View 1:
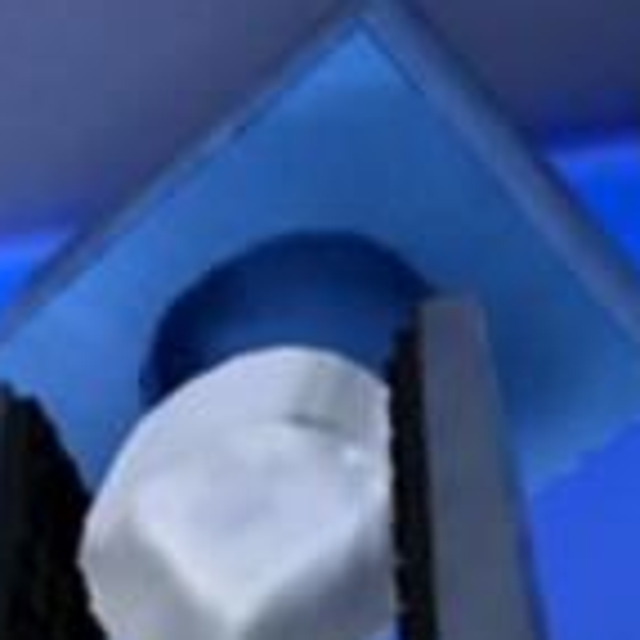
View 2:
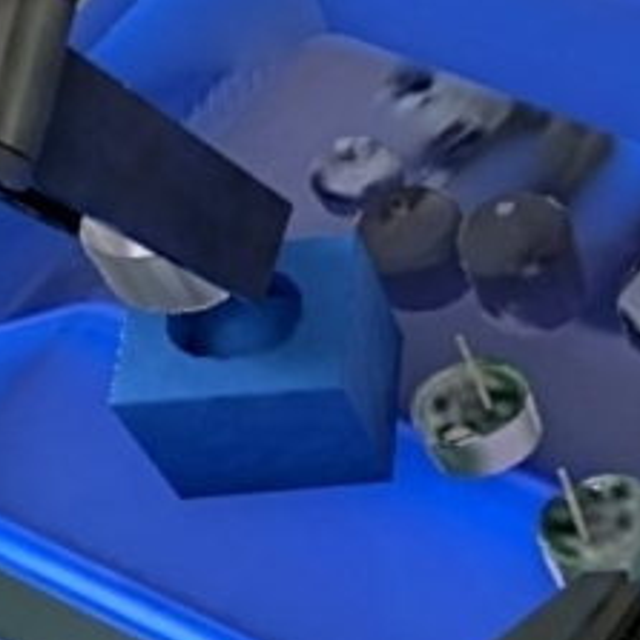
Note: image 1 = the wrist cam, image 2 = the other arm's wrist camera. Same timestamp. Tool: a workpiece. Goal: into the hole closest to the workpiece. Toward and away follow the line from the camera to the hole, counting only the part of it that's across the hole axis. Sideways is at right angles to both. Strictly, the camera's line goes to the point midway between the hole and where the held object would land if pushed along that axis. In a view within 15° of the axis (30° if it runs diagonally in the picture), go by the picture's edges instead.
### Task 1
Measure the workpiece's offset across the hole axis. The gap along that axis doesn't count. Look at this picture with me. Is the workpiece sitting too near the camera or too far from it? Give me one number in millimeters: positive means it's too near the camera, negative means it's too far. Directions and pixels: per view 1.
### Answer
-4.6 mm
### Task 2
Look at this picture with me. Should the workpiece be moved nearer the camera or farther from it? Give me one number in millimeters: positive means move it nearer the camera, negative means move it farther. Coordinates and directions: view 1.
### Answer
+4.6 mm
